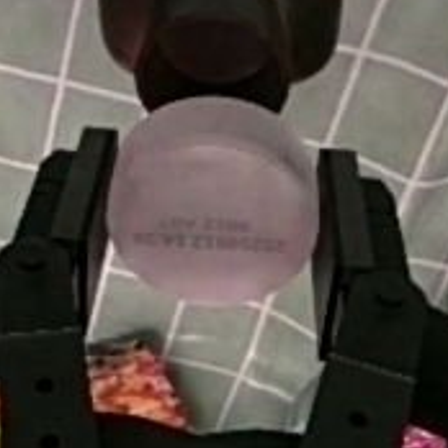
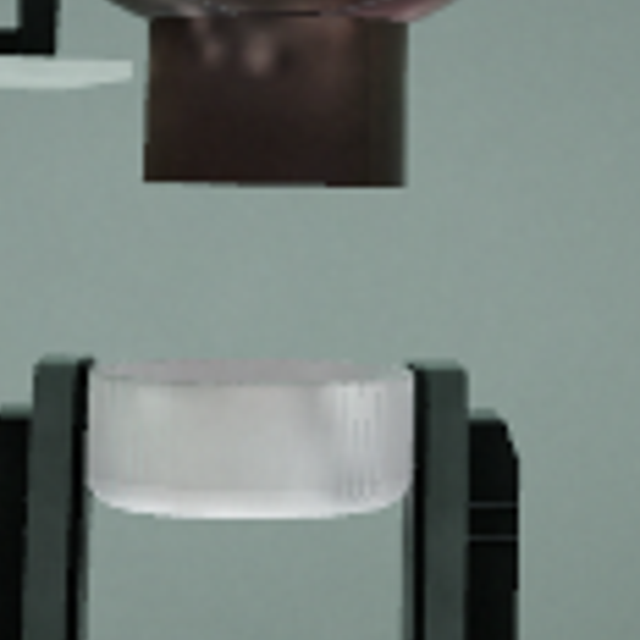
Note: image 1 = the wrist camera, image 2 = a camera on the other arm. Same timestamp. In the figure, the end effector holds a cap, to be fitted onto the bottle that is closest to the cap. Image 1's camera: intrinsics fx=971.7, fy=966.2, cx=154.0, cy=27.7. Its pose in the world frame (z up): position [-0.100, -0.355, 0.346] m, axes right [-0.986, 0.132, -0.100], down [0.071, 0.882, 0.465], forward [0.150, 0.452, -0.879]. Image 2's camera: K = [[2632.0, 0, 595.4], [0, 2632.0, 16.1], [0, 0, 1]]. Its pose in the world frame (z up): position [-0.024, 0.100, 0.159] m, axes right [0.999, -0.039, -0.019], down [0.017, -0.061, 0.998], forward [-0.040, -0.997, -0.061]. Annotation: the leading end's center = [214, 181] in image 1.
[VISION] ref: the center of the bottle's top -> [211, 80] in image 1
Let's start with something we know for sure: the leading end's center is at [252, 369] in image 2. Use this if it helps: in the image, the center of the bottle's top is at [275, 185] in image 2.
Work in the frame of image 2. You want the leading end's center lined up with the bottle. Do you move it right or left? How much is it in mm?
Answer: 2.3 mm right
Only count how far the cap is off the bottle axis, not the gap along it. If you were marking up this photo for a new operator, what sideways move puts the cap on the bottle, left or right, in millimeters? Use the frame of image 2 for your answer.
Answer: Right, 2.3 mm
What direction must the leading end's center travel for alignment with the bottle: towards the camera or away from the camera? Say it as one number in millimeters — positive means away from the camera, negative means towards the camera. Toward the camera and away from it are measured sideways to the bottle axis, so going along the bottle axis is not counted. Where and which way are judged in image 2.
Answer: 10.0
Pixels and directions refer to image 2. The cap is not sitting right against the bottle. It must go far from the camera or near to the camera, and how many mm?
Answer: Far from the camera, by 10.0 mm.
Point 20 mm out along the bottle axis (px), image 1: [207, 130]
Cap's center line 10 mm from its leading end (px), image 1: [212, 211]
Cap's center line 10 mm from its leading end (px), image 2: [250, 448]
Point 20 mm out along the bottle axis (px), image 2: [271, 338]
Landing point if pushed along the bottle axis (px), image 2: [257, 185]
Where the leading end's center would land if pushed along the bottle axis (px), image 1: [219, 118]
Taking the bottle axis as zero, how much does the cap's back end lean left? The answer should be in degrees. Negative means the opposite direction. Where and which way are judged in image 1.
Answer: 0
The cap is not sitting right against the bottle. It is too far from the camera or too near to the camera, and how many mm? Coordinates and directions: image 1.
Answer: Too far from the camera, by 9.9 mm.
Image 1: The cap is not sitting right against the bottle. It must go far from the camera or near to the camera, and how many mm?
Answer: Near to the camera, by 9.9 mm.
